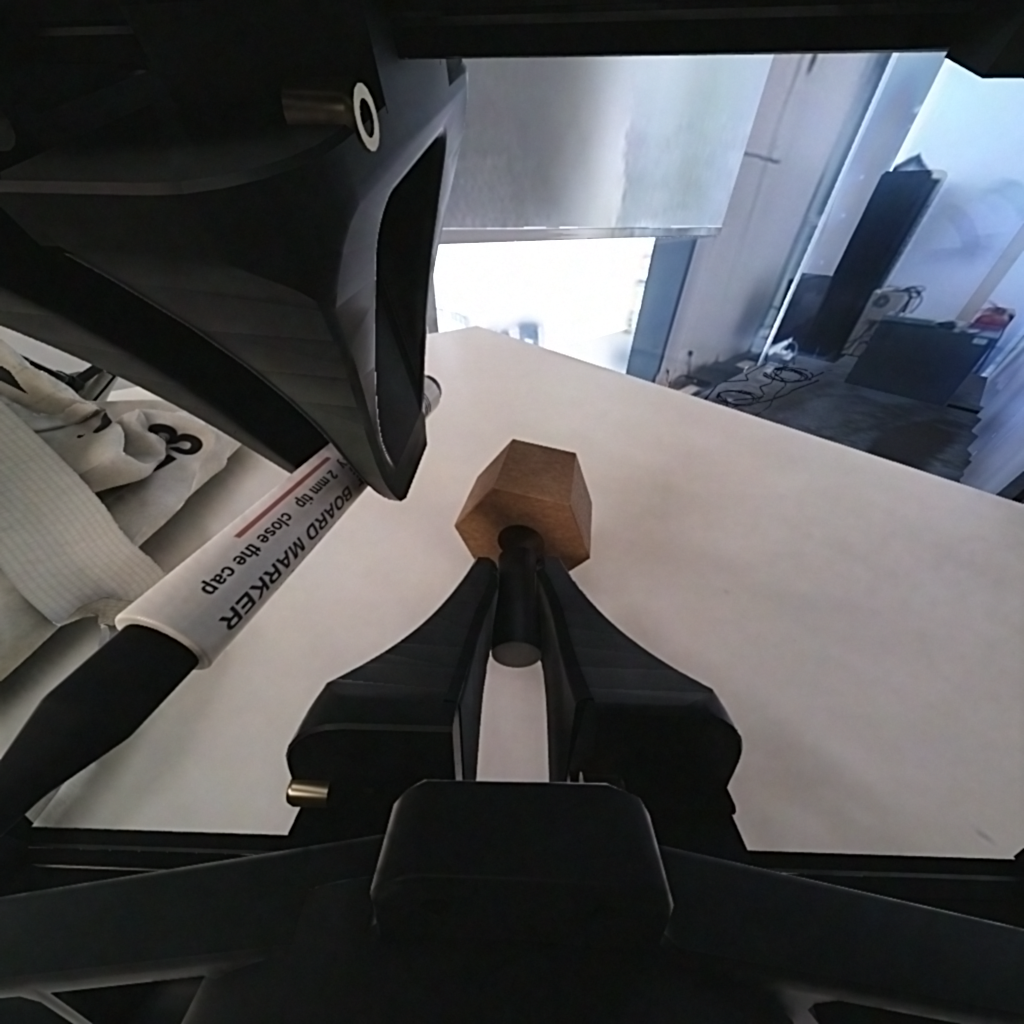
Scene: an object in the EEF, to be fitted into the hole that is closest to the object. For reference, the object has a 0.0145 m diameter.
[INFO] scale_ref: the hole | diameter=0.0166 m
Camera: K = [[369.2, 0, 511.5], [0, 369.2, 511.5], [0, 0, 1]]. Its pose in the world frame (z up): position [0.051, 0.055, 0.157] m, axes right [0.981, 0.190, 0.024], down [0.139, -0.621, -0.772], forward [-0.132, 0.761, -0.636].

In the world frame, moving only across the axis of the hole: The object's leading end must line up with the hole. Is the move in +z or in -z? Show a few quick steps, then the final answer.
Move right ≈ -0.6 mm, along [0.99, 0.00, -0.13]
Move away from the camera ≈ -5.5 mm, along [-0.13, 0.00, -0.99]
z: -0.6 × -0.13 + -5.5 × -0.99 = 5.5 mm
So: +z
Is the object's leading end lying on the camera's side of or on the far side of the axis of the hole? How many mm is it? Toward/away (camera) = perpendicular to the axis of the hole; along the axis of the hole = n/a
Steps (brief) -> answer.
Leading end at [518, 560], hole at [521, 543]
Gap along the axis ≈ 3.1 mm
Pushed straight in, it lands at [520, 554]
Its miss has a component of 10.9 px away from the camera
Scale that way ≈ 2.0 px/mm
Offset = 10.9 / 2.0 = 5.4 mm
So: 5.4 mm to the far side
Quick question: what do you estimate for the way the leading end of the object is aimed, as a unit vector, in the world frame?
[-0.16, 0.99, 0.00]
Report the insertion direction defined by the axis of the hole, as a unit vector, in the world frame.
[0.00, 1.00, 0.00]
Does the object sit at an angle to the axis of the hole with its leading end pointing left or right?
Left
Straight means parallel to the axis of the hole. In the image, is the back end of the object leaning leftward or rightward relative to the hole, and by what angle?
Rightward, 9°
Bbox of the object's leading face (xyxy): [497, 545, 539, 574]
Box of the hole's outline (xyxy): [497, 524, 544, 560]
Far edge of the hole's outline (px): [517, 559]
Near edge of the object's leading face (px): [522, 546]
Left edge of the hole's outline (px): [497, 537]
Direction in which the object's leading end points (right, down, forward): [0.03, -0.64, 0.77]
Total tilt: 9°
